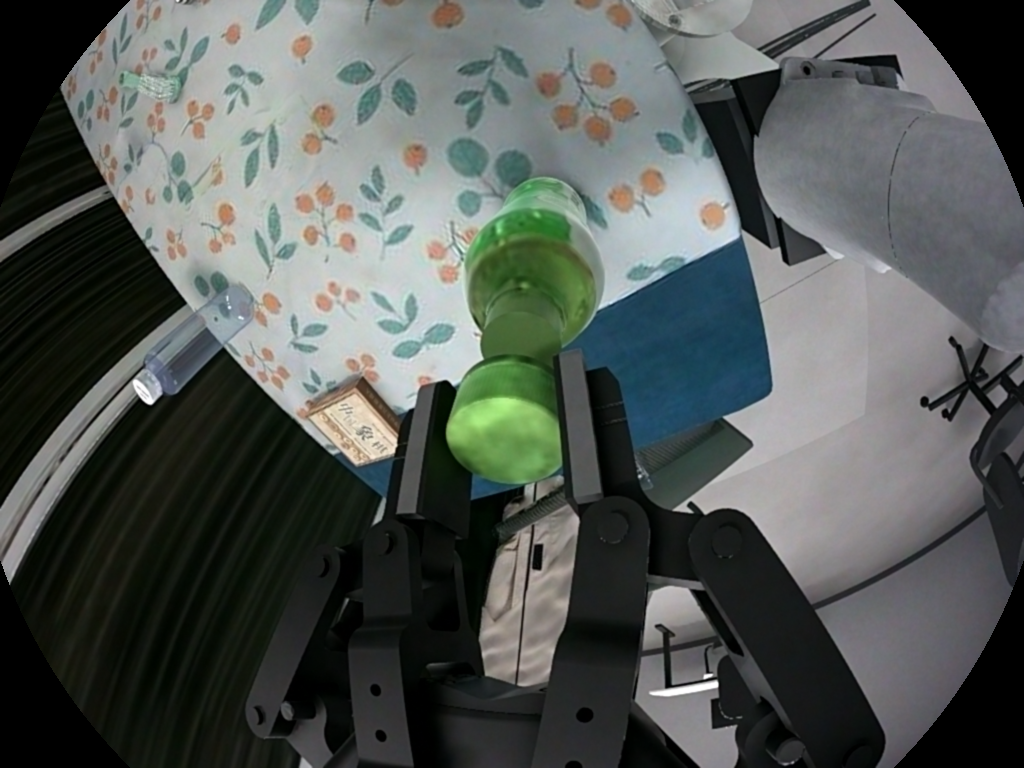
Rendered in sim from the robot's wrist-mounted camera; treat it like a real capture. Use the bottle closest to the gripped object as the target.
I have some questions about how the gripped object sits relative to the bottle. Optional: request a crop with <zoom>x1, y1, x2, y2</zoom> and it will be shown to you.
<zoom>410, 250, 640, 480</zoom>
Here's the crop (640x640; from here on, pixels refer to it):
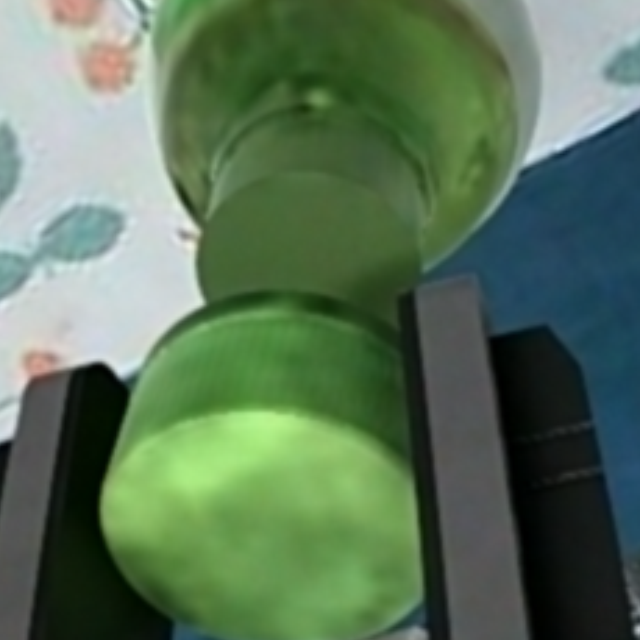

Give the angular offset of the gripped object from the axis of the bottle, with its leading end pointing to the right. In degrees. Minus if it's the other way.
0

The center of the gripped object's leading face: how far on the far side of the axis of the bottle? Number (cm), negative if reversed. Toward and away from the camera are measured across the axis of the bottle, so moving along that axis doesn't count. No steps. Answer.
+0.4

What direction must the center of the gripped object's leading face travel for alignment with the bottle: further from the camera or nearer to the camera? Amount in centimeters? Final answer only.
0.4 cm nearer
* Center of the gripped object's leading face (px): (289, 422)
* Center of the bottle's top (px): (307, 274)
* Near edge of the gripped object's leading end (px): (312, 290)
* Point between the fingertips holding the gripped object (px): (277, 437)
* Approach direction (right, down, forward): [0.11, -0.62, 0.78]
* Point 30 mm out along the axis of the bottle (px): (274, 461)
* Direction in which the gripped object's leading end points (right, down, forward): [0.11, -0.60, 0.80]
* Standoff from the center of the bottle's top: 2.1 cm
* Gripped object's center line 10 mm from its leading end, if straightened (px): (277, 495)
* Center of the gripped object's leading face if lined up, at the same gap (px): (286, 393)
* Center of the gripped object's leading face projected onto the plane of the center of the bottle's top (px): (309, 301)
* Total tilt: 1°
